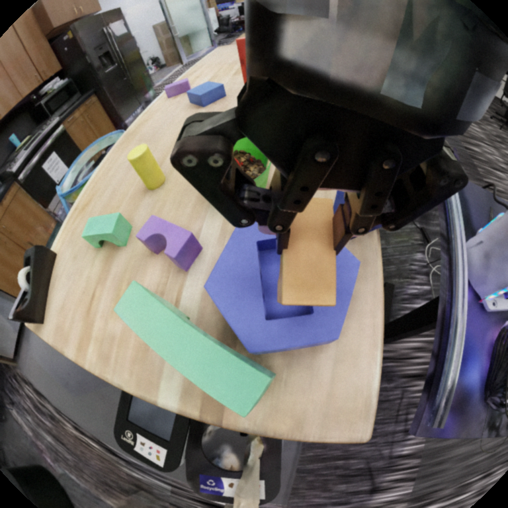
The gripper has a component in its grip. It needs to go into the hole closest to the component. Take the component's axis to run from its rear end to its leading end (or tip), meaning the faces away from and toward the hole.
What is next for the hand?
Tilt the component's rear end 8 degrees left and 19 degrees away from the camera, pivoting on its leading end. Twist it 9 degrees counterclockwise, as seen from its rear end. Move the component 14.8 mm left and 5.7 mm toward the camera. Then push it straight in.

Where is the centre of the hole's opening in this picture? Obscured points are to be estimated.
(283, 275)

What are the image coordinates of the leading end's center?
(300, 257)

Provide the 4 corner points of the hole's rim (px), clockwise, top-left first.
(255, 241), (297, 234), (314, 313), (265, 321)

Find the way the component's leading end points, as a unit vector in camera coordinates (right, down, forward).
[0.02, 0.14, 0.99]

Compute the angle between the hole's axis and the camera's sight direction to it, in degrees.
22 degrees

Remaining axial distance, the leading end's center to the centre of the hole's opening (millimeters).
Unclear at this size: roughly 14 to 37 mm. A closer look would help.

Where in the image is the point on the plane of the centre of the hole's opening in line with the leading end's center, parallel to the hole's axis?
(298, 269)
